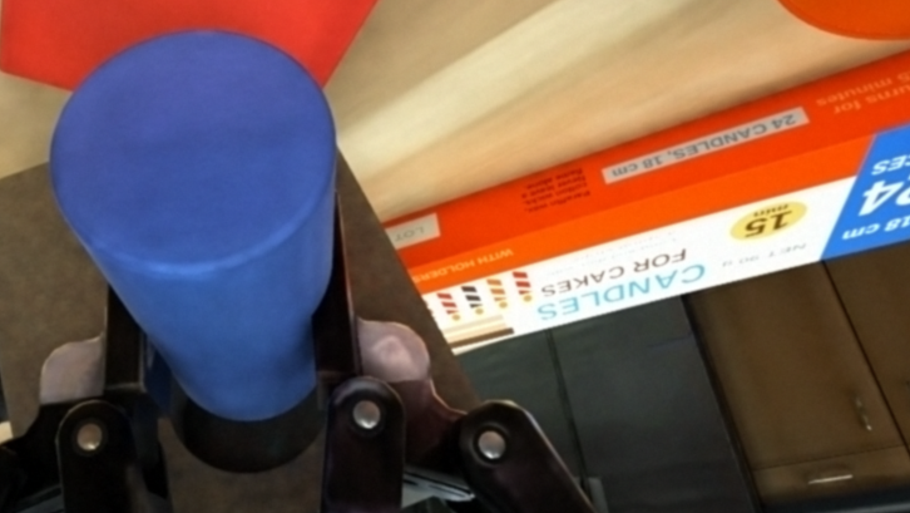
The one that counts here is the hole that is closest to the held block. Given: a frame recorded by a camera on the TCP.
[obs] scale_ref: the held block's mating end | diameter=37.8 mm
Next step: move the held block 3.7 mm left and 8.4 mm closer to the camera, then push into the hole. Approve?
No. Swing the held block's tail end 6.5° farther from the camera, pivoting on its leading end. Then make that move, and push it straight in.
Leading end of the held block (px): (249, 344)
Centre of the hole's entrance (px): (248, 392)
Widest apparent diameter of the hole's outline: 166 px
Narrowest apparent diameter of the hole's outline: 152 px
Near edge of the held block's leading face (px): (273, 418)
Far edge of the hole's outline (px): (226, 323)
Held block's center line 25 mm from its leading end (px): (237, 302)
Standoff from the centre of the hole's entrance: 7.6 mm
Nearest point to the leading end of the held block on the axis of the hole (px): (244, 379)
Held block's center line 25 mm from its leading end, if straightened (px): (233, 290)
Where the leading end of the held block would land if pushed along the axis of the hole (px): (253, 358)
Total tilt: 6.5°
